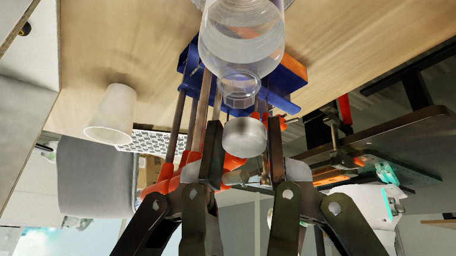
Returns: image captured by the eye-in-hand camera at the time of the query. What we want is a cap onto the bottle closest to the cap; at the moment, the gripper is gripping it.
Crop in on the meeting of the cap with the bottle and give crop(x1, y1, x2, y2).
crop(200, 60, 300, 160)
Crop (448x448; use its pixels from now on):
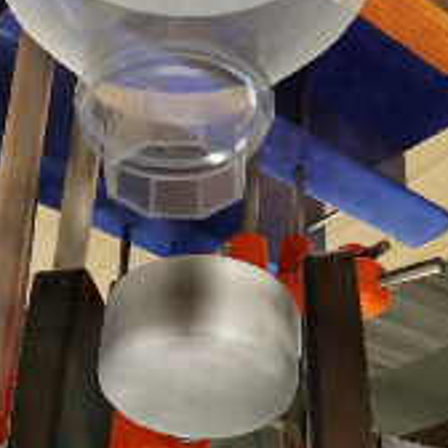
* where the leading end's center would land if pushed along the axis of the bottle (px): x=204, y=181
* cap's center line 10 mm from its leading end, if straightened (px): x=199, y=386

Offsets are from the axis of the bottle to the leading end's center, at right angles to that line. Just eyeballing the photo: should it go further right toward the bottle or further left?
It should go further left.
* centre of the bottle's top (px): x=175, y=182
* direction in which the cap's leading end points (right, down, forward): [0.10, -0.79, 0.60]

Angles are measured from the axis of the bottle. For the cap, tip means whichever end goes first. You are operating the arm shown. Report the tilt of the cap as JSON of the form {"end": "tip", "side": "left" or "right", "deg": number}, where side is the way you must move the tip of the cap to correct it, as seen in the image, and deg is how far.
{"end": "tip", "side": "left", "deg": 2}
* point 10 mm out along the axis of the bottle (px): x=173, y=240
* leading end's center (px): x=201, y=318
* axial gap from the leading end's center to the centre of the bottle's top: 22 mm
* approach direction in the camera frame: [0.06, -0.89, 0.45]

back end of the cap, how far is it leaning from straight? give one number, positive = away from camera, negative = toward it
-10°

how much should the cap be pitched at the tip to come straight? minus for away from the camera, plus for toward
+10°
